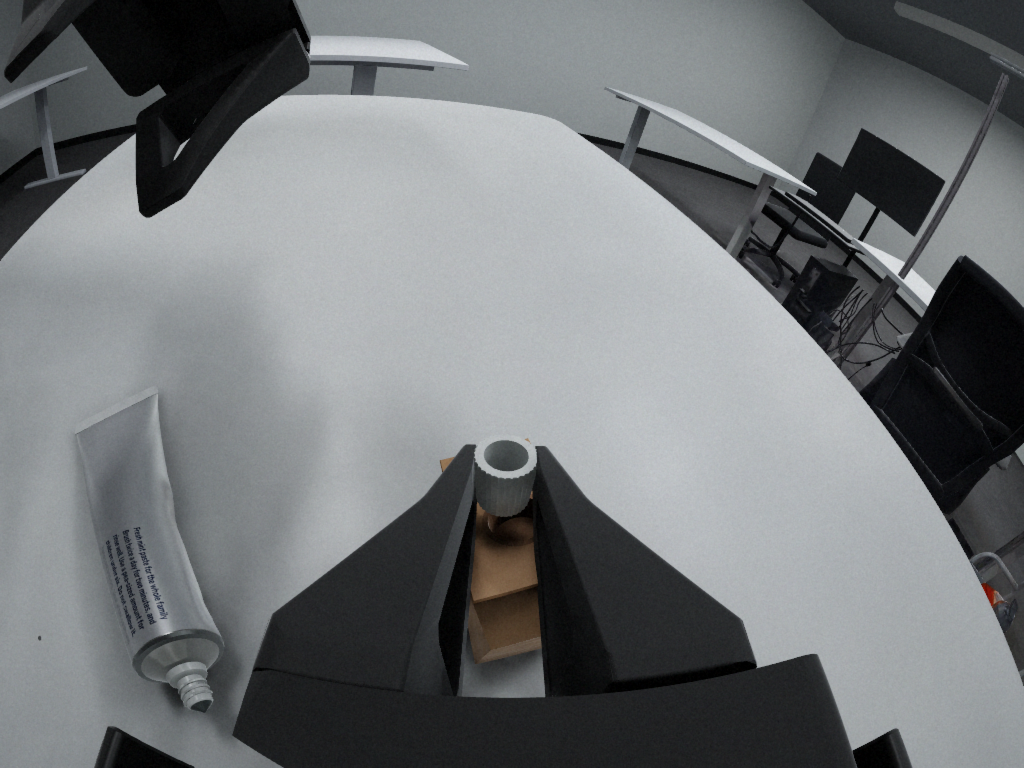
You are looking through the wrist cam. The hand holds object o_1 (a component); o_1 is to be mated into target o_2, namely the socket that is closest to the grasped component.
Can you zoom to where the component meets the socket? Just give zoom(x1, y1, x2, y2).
zoom(460, 430, 610, 580)
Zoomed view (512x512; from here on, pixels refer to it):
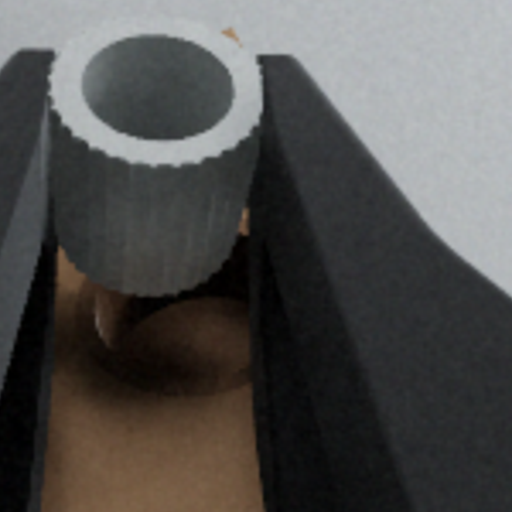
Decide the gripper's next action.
Tilt the component's tail end 10 degrees to the left and 3 degrees further from the camera, pivoting on its leading end. Move the component 3.0 mm to the right and 0.8 mm nearer to the camera. Then push it straight in.
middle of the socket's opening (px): (194, 301)
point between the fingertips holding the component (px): (154, 111)
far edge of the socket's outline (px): (181, 228)
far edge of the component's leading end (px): (135, 165)
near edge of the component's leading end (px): (155, 303)
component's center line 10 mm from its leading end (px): (152, 145)
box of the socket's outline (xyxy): [95, 227, 294, 380]
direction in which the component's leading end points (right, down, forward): [-0.07, 0.82, 0.57]
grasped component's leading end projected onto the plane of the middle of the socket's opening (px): (157, 300)
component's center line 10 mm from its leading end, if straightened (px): (129, 143)
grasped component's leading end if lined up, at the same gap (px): (183, 233)
